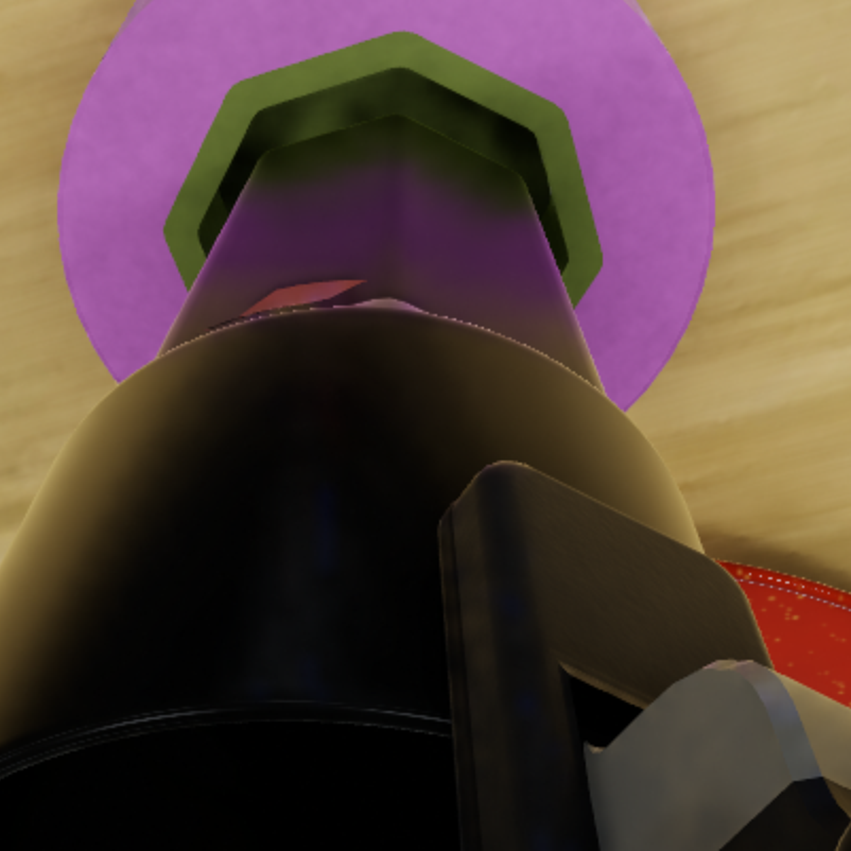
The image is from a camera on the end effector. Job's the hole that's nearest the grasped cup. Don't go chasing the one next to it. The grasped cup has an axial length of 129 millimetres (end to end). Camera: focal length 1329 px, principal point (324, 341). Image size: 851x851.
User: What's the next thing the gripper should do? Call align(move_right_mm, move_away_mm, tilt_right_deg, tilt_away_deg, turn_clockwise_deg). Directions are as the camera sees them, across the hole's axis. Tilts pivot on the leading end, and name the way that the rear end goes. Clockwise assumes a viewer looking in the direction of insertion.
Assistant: align(0.4, -2.7, 2, 0, 0)
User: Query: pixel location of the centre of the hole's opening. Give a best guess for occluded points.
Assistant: (383, 246)
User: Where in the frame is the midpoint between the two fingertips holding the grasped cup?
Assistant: (316, 782)
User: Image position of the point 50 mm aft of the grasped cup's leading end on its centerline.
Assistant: (368, 459)
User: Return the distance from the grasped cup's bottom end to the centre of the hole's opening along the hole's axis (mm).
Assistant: 4.6 mm
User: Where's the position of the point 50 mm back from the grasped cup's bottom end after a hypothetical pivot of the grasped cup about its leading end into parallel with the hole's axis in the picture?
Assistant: (383, 460)
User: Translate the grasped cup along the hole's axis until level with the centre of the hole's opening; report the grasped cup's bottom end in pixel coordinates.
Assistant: (380, 262)
